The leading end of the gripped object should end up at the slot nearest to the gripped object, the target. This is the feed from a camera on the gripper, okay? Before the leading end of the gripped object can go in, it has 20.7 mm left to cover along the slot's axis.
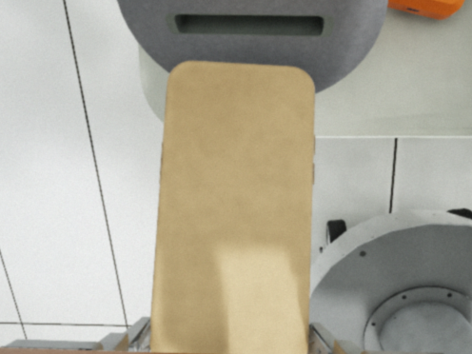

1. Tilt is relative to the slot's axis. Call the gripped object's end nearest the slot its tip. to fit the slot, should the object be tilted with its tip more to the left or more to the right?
right
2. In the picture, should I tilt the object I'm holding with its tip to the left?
No
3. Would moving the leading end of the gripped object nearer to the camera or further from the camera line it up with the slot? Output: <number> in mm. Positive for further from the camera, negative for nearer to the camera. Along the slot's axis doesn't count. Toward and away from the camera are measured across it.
-4
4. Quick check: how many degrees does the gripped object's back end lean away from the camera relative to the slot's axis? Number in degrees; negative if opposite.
2.1
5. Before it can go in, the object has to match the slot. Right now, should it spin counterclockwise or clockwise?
counterclockwise
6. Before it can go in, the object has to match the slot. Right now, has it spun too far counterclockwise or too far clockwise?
clockwise
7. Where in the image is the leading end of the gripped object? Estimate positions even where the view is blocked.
(242, 67)
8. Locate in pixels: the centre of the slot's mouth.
(247, 25)
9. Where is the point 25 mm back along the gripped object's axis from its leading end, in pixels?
(239, 113)
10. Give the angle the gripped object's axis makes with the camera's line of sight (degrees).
54.7 deg
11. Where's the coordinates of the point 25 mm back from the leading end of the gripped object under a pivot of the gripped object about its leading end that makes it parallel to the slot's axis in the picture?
(236, 112)
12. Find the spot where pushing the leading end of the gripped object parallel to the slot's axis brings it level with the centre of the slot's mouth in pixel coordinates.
(247, 31)
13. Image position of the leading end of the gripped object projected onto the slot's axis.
(242, 61)
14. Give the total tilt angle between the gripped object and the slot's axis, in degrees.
5.1 deg
